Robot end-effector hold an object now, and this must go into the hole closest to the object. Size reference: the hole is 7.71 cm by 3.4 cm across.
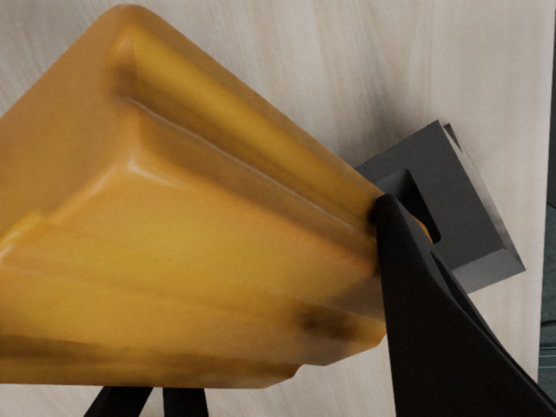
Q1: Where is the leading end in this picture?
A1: (339, 312)
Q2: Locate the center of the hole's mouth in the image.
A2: (338, 244)
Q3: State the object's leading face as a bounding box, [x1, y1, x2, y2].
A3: [247, 224, 464, 390]
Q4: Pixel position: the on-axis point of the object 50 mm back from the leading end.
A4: (233, 281)
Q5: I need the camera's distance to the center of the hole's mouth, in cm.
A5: 19.4 cm
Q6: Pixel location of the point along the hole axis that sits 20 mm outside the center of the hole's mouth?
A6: (313, 231)
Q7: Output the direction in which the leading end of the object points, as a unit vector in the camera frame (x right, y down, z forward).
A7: [0.59, 0.31, 0.75]
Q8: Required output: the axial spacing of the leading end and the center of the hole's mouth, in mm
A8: 34.2 mm
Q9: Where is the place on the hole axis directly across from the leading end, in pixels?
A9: (292, 221)
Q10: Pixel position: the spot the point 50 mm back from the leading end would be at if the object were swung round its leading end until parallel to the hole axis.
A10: (233, 282)
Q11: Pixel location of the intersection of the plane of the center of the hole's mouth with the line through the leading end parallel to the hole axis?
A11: (385, 324)
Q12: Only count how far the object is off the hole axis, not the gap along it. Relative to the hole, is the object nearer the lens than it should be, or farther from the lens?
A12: Nearer
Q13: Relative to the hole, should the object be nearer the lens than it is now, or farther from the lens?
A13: Farther
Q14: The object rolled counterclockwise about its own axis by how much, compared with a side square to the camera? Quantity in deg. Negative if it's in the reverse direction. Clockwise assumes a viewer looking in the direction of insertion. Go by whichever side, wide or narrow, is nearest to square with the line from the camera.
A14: 35
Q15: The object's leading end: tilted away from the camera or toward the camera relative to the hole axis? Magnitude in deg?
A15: 0°
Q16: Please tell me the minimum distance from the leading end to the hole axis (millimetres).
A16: 37.7 mm
